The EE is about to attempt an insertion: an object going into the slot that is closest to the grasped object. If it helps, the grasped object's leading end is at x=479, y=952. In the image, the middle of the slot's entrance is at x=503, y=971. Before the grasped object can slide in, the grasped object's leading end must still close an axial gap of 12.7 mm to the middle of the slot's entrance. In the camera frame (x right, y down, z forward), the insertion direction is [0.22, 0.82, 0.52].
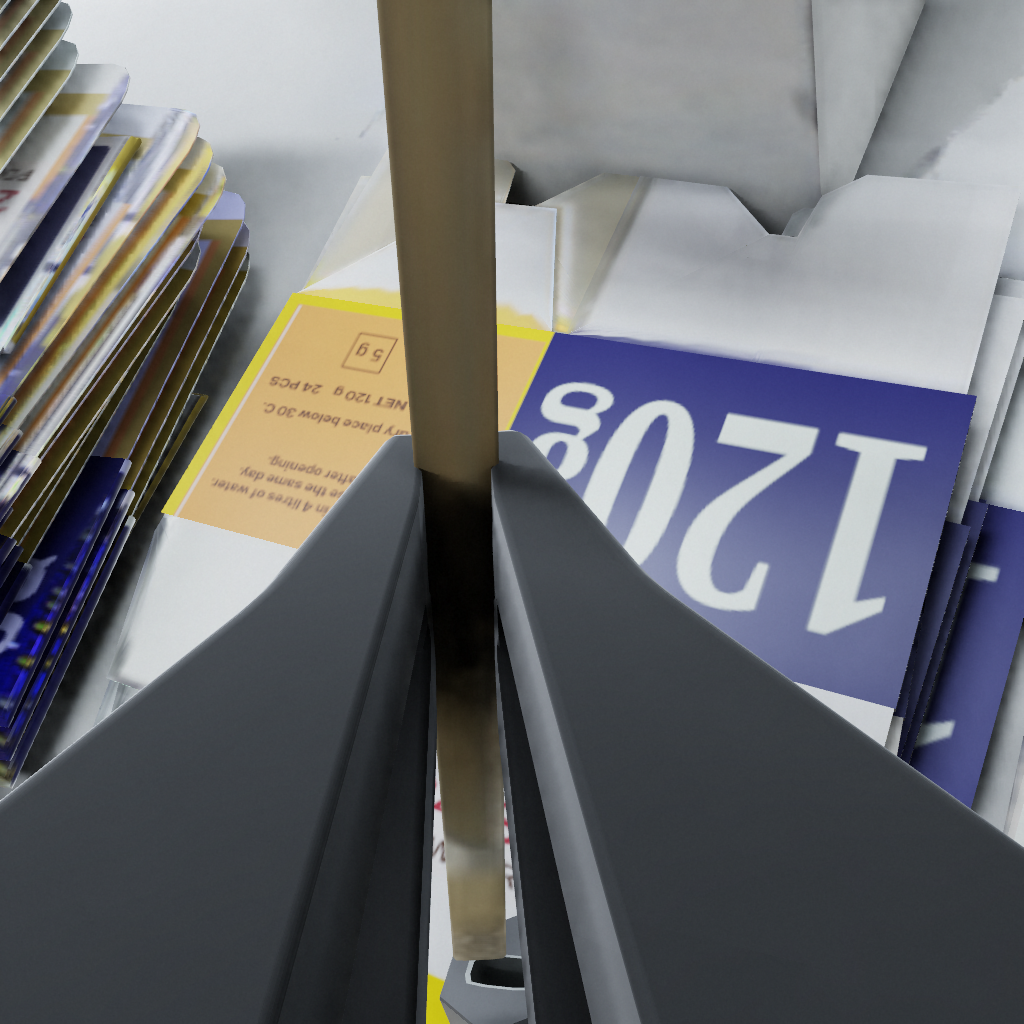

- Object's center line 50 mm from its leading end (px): x=466, y=679
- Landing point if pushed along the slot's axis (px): x=503, y=1014
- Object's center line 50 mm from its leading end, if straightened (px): x=357, y=631
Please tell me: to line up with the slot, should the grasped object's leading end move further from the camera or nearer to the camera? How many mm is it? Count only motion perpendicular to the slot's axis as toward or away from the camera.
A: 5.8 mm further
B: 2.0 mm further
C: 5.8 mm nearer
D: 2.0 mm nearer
A
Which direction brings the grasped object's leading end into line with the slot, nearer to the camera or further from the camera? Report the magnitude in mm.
Further, 5.8 mm
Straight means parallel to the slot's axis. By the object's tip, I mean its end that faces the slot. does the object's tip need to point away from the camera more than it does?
no
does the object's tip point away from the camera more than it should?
yes
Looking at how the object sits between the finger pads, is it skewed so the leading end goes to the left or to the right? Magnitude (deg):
Right, 0.1 deg
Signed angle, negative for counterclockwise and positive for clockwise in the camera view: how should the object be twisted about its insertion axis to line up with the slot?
16.5°
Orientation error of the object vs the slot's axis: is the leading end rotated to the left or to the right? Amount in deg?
Left, 8.8 deg
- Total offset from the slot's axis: 6.1 mm
